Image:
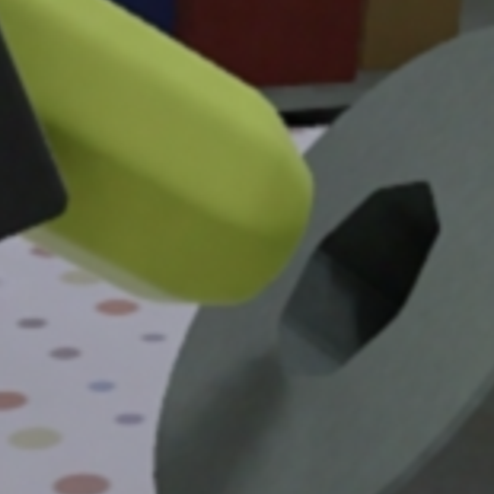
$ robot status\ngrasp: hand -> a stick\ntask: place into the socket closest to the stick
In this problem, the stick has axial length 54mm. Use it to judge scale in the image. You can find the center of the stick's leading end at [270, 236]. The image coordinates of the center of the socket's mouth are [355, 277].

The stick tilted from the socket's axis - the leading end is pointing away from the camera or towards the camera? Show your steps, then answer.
If it were straight, the stick would be seen about 67° from end-on
It's seen about 64° from end-on
Its rear end leans 67 - 64 = 3° towards the camera, so its leading end points away from the camera
So: away
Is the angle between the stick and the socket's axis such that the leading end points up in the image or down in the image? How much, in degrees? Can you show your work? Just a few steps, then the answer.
Leading end at [270, 236]
20 mm back along its center line: [66, 121]
If it were straight, that would be at [78, 96]
The difference has a component of 26.7 px down in the image
At about 12.98 px/mm, that's 26.7 / 12.98 = 2.1 mm
Its rear end leans asin(2.1 / 20) = 6° that way, so its leading end points up in the image
So: up, 6°
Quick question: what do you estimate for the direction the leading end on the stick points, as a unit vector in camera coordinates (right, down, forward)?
[0.77, 0.46, 0.44]
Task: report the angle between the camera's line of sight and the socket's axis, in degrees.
64°
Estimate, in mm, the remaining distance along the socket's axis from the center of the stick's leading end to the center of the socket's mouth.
7.9 mm
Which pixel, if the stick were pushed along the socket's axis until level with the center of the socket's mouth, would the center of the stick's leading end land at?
[340, 288]
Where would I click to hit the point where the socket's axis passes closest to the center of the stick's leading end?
[285, 225]
